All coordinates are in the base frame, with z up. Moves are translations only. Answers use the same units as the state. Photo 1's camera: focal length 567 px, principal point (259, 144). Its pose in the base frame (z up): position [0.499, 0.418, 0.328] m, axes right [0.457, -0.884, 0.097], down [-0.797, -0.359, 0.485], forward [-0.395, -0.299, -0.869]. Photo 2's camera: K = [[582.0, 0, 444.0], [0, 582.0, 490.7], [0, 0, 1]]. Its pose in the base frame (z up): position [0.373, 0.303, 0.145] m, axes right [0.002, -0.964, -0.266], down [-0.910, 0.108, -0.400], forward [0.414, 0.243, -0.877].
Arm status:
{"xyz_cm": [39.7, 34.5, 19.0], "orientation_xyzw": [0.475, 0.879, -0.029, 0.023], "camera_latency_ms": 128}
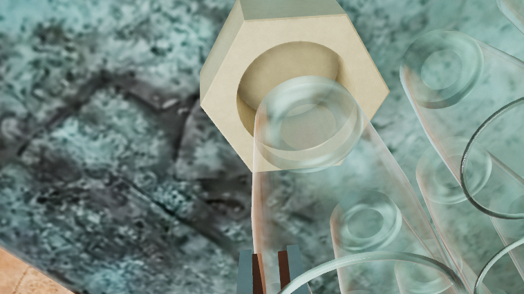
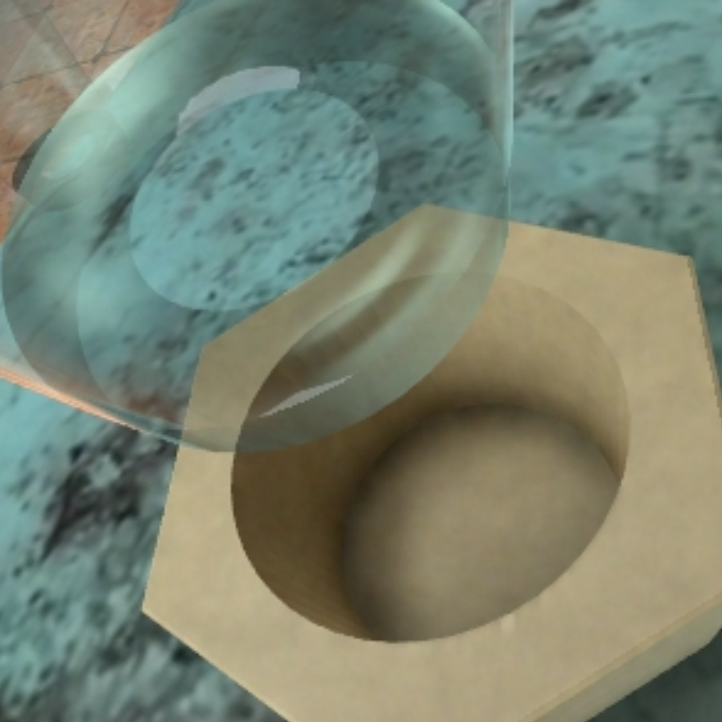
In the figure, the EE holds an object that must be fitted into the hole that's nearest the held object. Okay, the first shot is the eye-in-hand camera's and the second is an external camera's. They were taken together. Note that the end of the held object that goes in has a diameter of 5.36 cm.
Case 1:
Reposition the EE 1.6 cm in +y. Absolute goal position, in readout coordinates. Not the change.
[39.7, 36.1, 19.0]
